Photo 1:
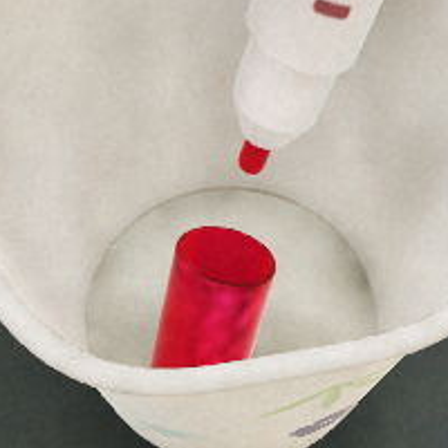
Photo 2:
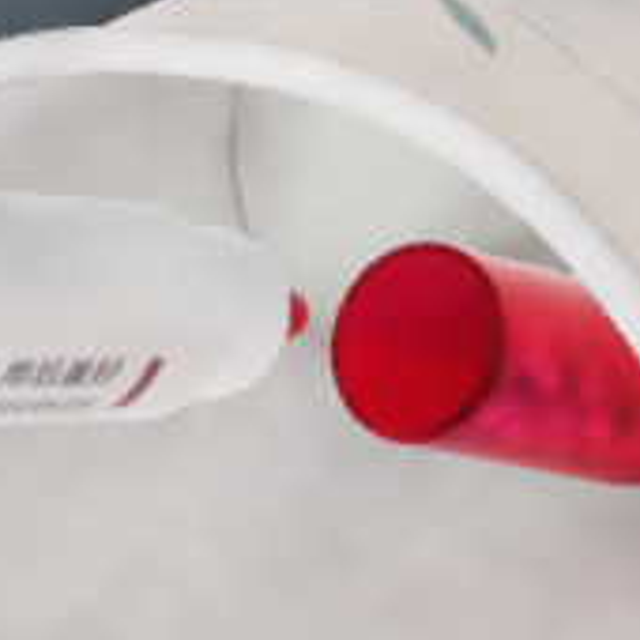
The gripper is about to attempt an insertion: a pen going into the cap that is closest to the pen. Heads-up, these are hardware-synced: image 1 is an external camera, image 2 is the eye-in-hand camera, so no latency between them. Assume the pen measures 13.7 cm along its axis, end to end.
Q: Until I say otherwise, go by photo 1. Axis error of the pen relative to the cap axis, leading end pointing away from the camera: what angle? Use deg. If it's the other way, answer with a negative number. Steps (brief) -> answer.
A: If it were straight, the pen would be seen about 61° from end-on
It's seen about 48° from end-on
Its rear end leans 61 - 48 = 13° toward the camera, so its leading end points away from the camera
Answer: 13

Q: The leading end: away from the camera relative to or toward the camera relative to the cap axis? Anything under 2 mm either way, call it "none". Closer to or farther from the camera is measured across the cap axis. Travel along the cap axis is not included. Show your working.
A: Photo 1: leading end at (248, 169), cap at (227, 254)
Photo 2: leading end at (290, 313), cap at (413, 342)
Let g be the gap along the axis, d the offset away from photo 1's camera, and s the offset to the right in photo 1
s ≈ -0.1 mm
In photo 1 it looks 12.6 mm out along the axis: 0.83 g + 0.56 d = 12.6
In photo 2 it looks 0.0 mm across the axis (down is positive): -0.68 d - 0.73 s = 0.0
Solving: g = 15.1 mm, d = 0.1 mm
Answer: none

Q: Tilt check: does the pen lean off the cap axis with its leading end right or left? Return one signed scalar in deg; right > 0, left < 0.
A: -6
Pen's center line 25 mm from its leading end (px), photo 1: (305, 29)
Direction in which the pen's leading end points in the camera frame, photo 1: [-0.36, 0.53, 0.77]
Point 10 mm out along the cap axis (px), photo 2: (334, 324)
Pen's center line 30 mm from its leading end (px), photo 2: (92, 309)
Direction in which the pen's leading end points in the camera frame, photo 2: [0.62, 0.00, 0.78]
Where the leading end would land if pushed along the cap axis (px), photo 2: (412, 341)
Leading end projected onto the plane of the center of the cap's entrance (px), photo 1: (226, 254)
